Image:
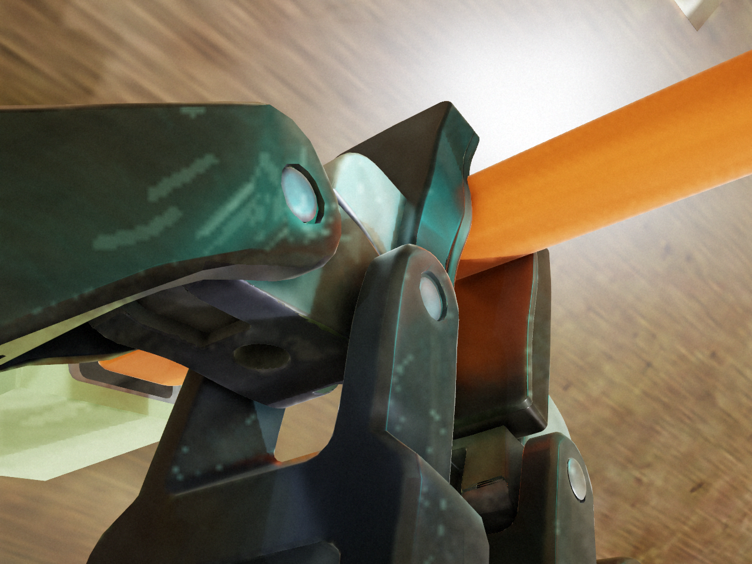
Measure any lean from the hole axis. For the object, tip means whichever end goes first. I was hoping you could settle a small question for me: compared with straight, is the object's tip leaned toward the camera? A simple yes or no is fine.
No
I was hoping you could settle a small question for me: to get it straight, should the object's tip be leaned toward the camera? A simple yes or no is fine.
Yes
